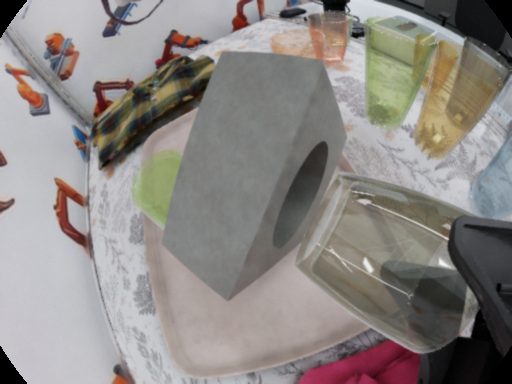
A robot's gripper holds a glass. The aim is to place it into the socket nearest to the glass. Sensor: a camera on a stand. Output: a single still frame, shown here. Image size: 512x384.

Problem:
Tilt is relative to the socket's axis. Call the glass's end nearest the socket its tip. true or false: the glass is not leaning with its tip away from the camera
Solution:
false
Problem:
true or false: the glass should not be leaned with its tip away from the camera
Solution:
true
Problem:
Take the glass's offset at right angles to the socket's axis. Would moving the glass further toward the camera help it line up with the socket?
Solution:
No
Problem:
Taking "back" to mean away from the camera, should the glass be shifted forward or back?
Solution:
back
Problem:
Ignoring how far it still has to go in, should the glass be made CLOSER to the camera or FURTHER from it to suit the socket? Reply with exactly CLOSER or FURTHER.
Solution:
FURTHER
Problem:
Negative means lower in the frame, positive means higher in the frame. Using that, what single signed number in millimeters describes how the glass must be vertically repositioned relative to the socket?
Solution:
+8 mm
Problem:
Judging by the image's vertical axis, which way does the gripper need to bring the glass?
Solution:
Up
